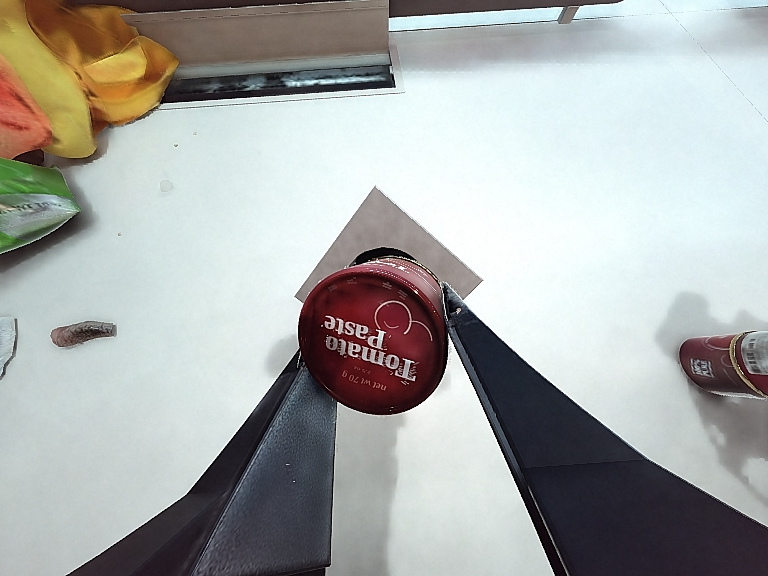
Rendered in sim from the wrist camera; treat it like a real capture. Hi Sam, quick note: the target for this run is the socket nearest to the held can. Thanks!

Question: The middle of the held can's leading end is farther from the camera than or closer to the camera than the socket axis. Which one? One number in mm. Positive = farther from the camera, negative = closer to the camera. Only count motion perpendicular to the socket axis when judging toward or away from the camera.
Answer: -3.1
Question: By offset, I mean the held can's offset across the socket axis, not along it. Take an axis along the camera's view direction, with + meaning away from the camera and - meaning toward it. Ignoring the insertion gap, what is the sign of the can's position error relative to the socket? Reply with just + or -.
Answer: -
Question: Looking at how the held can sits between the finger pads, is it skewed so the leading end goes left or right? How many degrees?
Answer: 1 degree right
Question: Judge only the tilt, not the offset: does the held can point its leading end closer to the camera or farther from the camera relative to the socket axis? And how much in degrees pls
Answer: 4 degrees farther
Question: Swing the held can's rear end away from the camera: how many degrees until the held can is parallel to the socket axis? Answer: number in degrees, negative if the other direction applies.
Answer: 4
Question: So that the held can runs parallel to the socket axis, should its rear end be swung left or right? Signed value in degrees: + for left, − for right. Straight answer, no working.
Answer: -10
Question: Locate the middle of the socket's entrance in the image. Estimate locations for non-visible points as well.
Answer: (386, 290)
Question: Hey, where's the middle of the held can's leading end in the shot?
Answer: (391, 311)
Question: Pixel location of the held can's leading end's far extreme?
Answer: (380, 360)
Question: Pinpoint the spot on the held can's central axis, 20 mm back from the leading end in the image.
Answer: (380, 326)
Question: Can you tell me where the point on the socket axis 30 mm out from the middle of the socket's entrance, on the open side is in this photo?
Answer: (381, 308)
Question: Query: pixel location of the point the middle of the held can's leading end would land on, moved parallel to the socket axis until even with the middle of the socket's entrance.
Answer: (395, 288)
